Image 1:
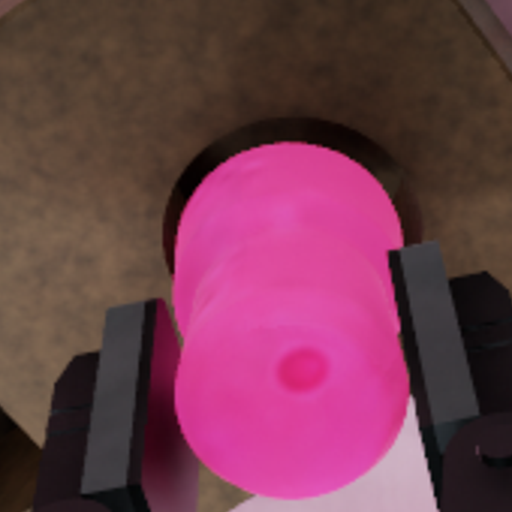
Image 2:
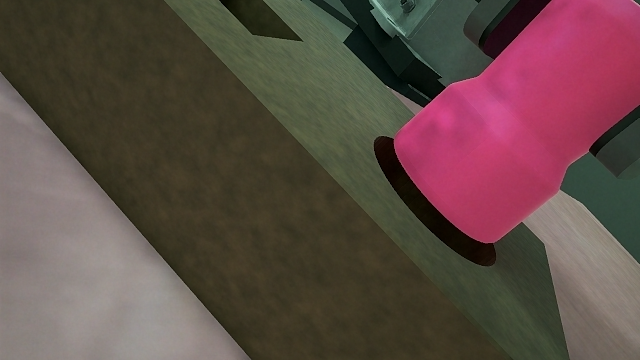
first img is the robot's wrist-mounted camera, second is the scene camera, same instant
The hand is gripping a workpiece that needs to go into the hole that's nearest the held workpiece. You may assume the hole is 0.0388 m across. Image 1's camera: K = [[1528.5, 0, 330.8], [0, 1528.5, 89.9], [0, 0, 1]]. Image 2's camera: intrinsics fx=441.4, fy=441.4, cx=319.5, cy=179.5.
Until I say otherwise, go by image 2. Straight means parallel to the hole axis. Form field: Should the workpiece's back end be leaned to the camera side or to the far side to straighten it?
The back end should be leaned 2.5° to the camera side.
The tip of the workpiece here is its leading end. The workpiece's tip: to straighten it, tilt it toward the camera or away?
Away, by 2.5°.
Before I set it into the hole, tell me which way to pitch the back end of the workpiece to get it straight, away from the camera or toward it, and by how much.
Toward the camera by 2.5°
